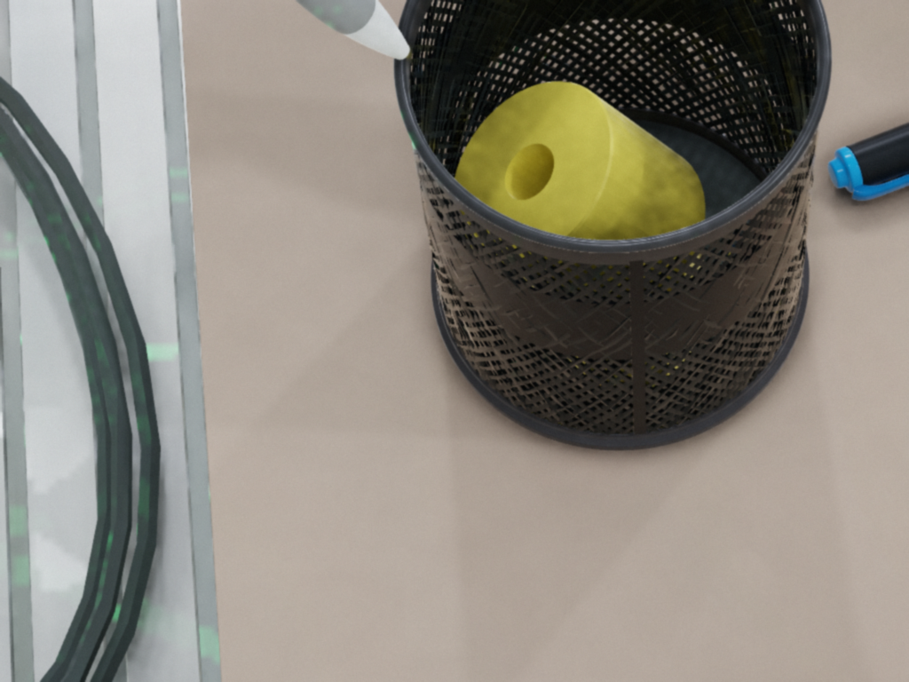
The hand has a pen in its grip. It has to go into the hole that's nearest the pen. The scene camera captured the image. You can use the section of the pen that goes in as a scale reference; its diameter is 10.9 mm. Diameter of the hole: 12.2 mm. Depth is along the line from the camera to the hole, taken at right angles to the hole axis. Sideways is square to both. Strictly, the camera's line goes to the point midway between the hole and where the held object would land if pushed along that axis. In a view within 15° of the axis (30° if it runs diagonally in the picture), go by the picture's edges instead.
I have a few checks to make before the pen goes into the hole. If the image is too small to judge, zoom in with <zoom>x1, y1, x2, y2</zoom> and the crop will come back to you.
<zoom>240, 0, 650, 410</zoom>
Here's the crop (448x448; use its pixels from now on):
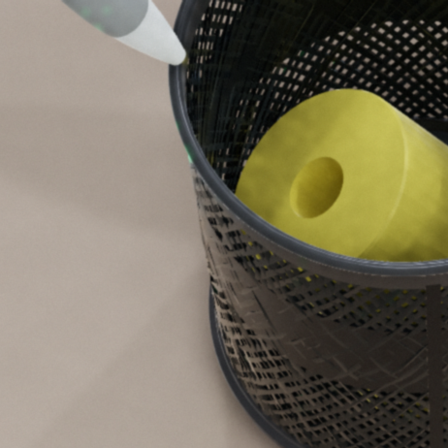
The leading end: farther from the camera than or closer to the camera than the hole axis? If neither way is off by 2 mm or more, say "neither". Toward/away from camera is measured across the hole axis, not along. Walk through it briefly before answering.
Leading end at [178, 57], hole at [316, 187]
Gap along the axis ≈ 41.1 mm
Pushed straight in, it lands at [320, 154]
Its miss has a component of 15.6 px farther from the camera
Scale that way ≈ 3.8 px/mm
Offset = 15.6 / 3.8 = 4.1 mm
=> farther
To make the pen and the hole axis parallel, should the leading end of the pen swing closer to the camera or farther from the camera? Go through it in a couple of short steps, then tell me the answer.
If it were straight, the pen would be seen about 49° from end-on
It's seen about 48° from end-on
Its tail end leans 49 - 48 = 1° closer to the camera, so its leading end points farther from the camera
=> closer
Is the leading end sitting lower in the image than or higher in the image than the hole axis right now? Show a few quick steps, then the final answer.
Leading end at [178, 57], hole at [316, 187]
Gap along the axis ≈ 41.1 mm
Pushed straight in, it lands at [320, 154]
Its miss has a component of 29.9 px up in the image
Scale that way ≈ 5.5 px/mm
Offset = 29.9 / 5.5 = 5.4 mm
=> higher
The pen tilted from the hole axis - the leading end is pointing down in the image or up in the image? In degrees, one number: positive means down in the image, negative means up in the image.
+4
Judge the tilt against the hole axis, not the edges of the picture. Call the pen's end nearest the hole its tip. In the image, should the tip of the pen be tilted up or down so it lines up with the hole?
up
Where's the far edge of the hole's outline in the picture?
[297, 174]
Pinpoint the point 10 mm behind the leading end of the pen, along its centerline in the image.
[145, 29]
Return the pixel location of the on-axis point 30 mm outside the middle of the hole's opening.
[213, 119]
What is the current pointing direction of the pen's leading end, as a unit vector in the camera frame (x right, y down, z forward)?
[0.55, 0.40, 0.73]
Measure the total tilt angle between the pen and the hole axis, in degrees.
5
